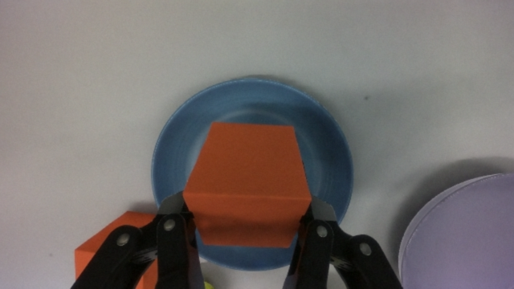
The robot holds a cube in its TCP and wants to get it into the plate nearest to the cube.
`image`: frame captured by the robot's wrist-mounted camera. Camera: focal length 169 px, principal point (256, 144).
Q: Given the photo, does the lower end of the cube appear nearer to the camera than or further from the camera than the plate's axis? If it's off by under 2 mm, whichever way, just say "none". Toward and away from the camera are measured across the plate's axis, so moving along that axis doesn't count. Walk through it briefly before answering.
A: Leading end at (251, 153), plate at (251, 184)
Gap along the axis ≈ 17.2 mm
Pushed straight in, it lands at (252, 149)
Its miss has a component of 34.5 px nearer to the camera
Scale that way ≈ 0.99 px/mm
Offset = 34.5 / 0.99 = 34.8 mm
Final answer: nearer

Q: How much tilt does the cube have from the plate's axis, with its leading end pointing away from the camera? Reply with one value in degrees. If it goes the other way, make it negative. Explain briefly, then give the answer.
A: If it were straight, the cube would be seen about 13° from end-on
It's seen about 44° from end-on
Its tail end leans 44 - 13 = 31° further from the camera, so its leading end points nearer to the camera
Final answer: -31
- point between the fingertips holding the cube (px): (250, 160)
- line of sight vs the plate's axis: 23 degrees
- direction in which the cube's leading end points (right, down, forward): [0.02, -0.65, 0.76]
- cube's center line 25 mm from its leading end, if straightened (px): (250, 161)
